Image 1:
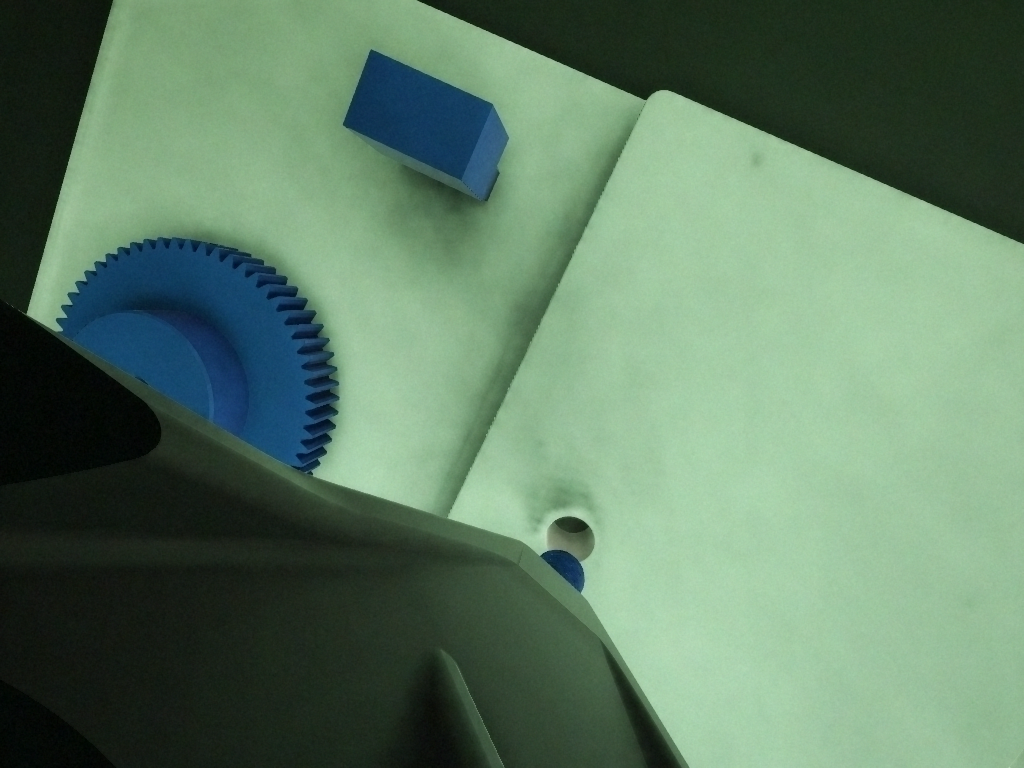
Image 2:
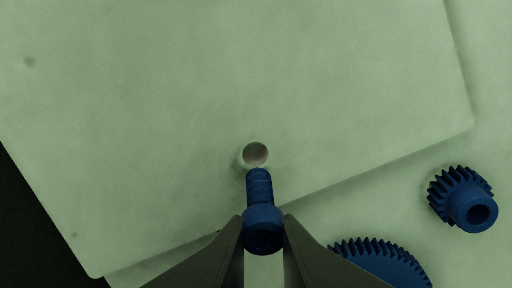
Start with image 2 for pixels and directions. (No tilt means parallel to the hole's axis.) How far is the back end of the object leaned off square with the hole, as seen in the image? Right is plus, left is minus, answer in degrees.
-3°
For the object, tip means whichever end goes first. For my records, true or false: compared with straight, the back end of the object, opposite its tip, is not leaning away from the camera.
False
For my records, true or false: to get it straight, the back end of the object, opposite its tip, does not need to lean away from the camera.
True
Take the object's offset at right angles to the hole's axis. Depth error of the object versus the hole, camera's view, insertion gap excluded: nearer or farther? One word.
farther
